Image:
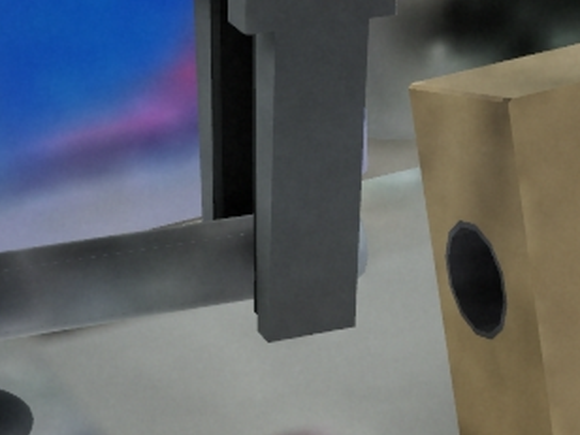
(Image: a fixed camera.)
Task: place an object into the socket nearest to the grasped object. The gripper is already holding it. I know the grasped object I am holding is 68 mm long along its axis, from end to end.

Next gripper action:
Swing the object's back end 5° down in the image, pivoting on its leading end. Move the object 10 mm down in the image and 2 mm farther from the camera. Then slide it straight in.

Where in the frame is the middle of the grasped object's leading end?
(354, 241)

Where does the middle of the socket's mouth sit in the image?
(475, 280)

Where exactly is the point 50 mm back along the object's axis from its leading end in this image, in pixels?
(24, 292)

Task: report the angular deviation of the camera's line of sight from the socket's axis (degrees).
64°

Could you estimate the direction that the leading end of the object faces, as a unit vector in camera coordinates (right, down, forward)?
[0.93, -0.16, 0.34]

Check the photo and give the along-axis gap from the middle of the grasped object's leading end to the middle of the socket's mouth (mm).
18 mm

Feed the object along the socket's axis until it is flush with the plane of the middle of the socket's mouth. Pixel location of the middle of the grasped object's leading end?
(464, 212)

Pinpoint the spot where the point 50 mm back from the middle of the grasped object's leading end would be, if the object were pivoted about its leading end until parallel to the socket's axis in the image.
(31, 325)
